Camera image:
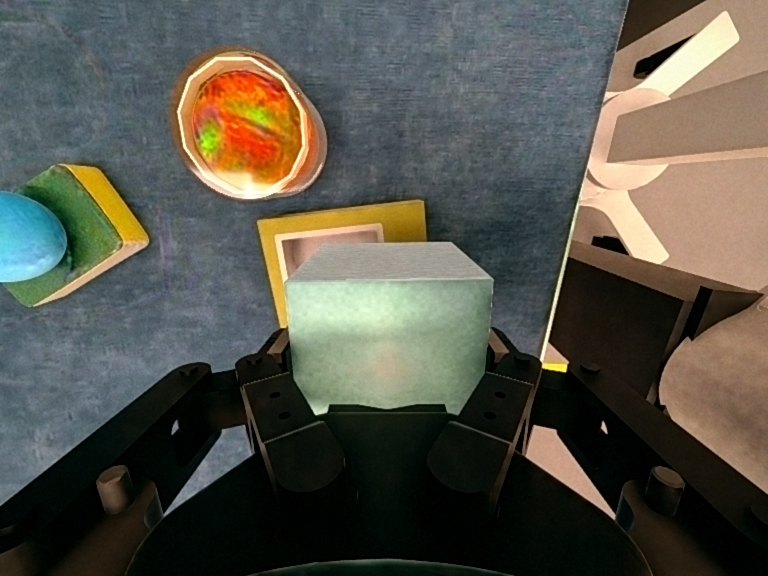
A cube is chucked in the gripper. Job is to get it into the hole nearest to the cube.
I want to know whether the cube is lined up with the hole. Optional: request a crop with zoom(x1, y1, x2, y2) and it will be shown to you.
zoom(250, 120, 560, 430)
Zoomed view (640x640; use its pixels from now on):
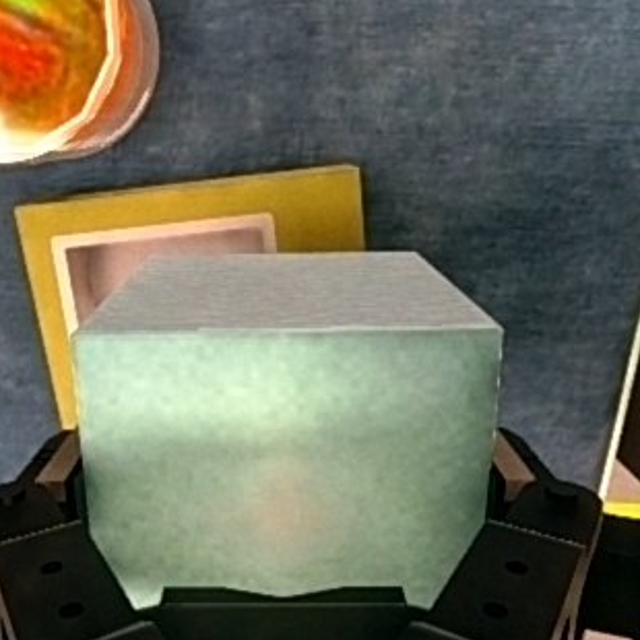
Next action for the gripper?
Roll the cube 5.5 degrees counterclockwise, as seen from its rear end. Move the cube 36.2 mm left and 16.4 mm to the far side. Then push it straight in.
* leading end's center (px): (282, 382)
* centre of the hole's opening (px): (177, 334)
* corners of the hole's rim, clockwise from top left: (61, 248), (261, 225), (283, 415), (99, 433)
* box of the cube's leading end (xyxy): [144, 250, 417, 498]
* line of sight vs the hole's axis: 18.4 degrees
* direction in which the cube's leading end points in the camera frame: [0.01, -0.29, 0.96]
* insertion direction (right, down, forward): [0.00, -0.30, 0.95]
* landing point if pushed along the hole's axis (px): (281, 318)
